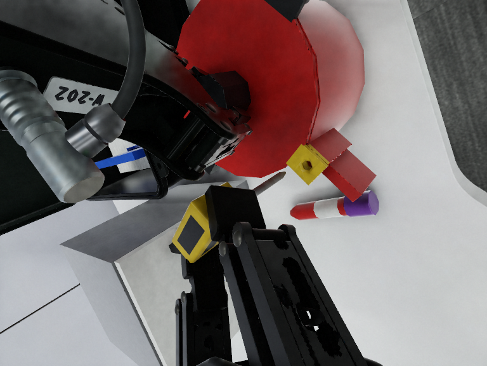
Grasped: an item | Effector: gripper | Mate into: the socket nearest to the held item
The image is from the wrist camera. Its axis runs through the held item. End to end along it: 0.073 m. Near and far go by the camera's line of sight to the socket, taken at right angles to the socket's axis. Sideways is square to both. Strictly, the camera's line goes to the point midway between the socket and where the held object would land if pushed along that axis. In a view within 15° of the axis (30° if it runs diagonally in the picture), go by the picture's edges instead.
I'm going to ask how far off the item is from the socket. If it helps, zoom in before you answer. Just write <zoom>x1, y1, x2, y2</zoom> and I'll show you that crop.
<zoom>230, 120, 330, 220</zoom>
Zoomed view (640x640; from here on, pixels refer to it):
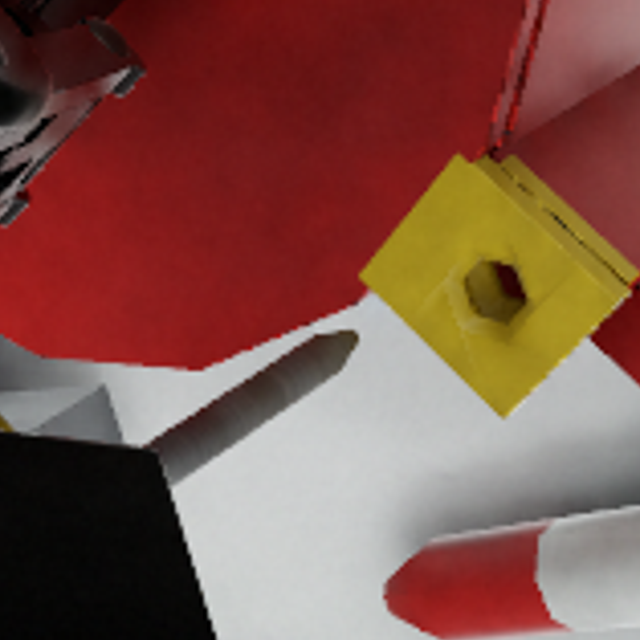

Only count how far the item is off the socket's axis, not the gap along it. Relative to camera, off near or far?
Far

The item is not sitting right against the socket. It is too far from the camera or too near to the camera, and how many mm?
Too far from the camera, by 4.3 mm.

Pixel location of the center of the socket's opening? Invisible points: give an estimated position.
(487, 296)

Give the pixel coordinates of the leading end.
(353, 336)

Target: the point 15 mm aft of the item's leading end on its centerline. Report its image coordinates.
(262, 396)

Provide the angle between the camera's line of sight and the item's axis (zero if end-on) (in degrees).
37

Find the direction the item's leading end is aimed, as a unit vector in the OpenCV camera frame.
[0.61, -0.36, 0.71]

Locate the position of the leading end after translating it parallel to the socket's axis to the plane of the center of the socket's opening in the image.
(430, 283)

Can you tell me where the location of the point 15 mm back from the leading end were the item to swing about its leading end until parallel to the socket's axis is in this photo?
(261, 399)

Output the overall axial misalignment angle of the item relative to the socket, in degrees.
1
